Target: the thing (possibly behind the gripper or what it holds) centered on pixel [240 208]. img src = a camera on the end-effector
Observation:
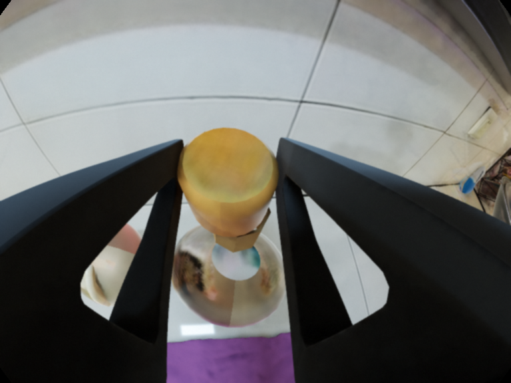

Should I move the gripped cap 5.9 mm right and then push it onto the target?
Not yet. Tilt the gripped cap's rear end 5° farther from the camera, pivoting on its lower end. Then make that move, and guide it straight on.

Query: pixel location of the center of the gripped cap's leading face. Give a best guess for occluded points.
(228, 199)

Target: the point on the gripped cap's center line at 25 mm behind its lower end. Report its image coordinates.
(232, 167)

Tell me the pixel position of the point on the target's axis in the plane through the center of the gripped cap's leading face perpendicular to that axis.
(242, 200)

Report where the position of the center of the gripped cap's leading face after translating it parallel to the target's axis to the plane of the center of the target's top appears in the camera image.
(227, 207)
